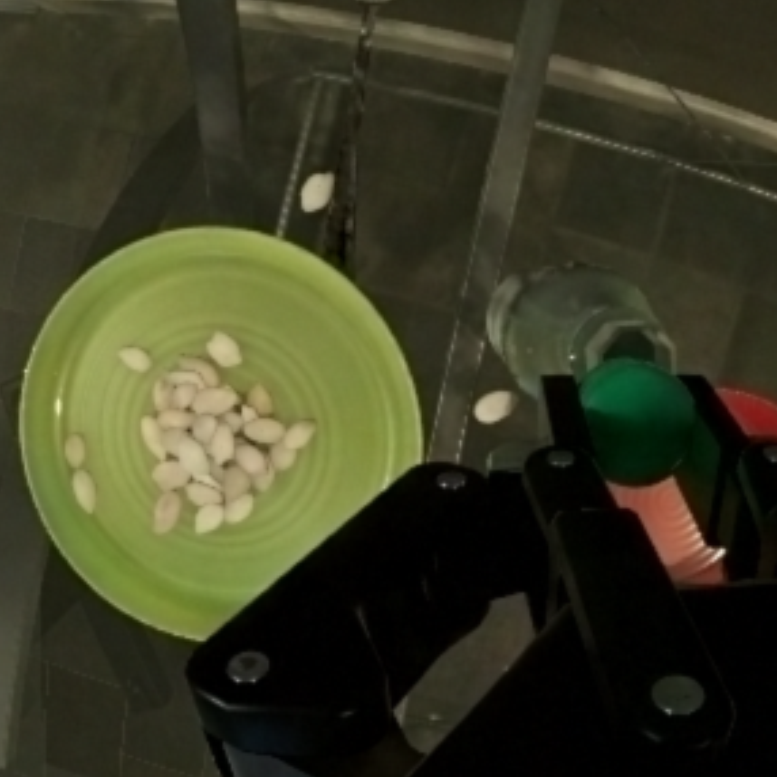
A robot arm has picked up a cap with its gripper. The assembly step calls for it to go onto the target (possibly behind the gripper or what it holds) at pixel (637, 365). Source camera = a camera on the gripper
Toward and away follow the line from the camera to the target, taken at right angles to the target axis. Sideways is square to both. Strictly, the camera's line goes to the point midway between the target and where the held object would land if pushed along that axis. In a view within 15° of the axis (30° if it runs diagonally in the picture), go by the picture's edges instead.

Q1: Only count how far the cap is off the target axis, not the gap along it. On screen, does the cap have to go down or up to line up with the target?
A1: Up
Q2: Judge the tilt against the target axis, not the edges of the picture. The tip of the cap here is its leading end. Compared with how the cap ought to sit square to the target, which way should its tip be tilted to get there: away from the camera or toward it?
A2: Toward it
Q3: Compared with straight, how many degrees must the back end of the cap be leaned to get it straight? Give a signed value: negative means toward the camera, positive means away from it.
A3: +4°
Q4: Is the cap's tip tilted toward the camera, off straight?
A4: No.
